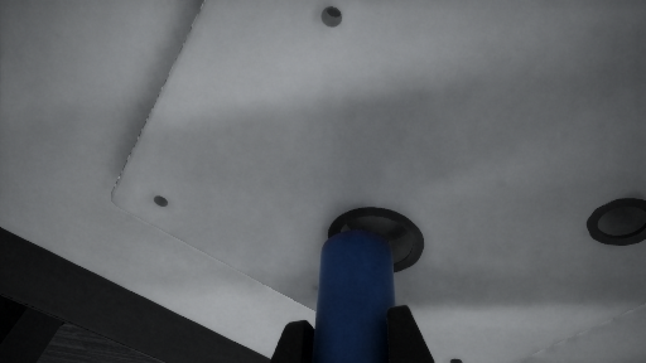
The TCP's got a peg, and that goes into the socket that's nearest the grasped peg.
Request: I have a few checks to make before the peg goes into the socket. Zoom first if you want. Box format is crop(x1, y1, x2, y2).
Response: crop(270, 153, 480, 363)
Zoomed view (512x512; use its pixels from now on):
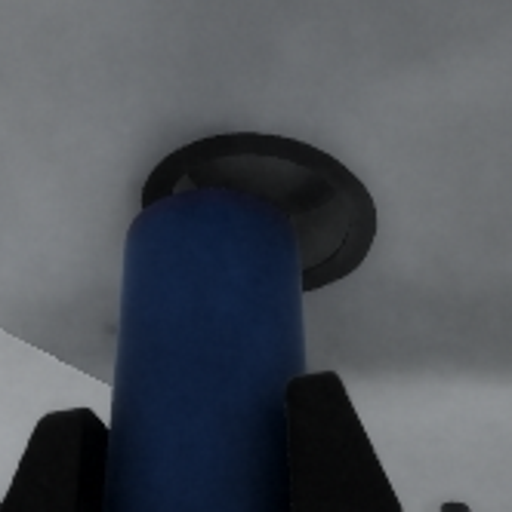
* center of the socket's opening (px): (257, 219)
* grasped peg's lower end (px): (211, 244)
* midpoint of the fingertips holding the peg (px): (188, 419)
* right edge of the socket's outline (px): (348, 233)
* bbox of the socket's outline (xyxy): [167, 155, 348, 278]
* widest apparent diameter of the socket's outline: 183 px
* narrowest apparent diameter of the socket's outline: 121 px
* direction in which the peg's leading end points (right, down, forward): [0.04, -0.64, 0.77]
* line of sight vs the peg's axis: 48°
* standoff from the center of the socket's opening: 0.21 cm
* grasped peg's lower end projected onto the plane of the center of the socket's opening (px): (213, 227)
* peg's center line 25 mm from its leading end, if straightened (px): (171, 487)

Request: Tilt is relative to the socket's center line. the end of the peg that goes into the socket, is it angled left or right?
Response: left

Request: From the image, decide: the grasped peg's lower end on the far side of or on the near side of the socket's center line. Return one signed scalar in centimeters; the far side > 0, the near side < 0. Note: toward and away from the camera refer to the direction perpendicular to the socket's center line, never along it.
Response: +0.21

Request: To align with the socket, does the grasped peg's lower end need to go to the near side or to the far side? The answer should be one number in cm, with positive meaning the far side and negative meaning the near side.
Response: -0.21
